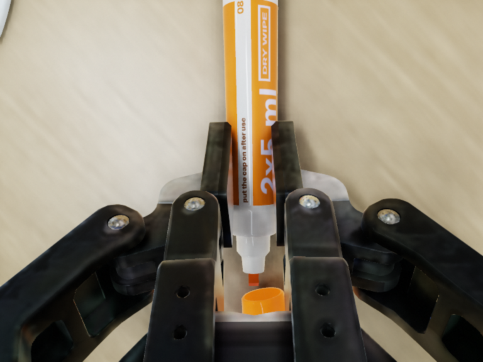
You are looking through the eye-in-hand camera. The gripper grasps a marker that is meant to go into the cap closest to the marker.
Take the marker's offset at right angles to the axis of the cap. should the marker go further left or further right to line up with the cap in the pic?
further right

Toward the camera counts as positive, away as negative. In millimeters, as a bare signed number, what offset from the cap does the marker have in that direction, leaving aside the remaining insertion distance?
3

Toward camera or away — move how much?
3 mm away from the camera.

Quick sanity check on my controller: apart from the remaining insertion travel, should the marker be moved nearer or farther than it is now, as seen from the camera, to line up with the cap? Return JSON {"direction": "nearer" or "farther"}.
{"direction": "farther"}

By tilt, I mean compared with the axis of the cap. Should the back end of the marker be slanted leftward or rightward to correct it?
It should be slanted leftward.

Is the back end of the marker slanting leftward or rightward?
It slants rightward.
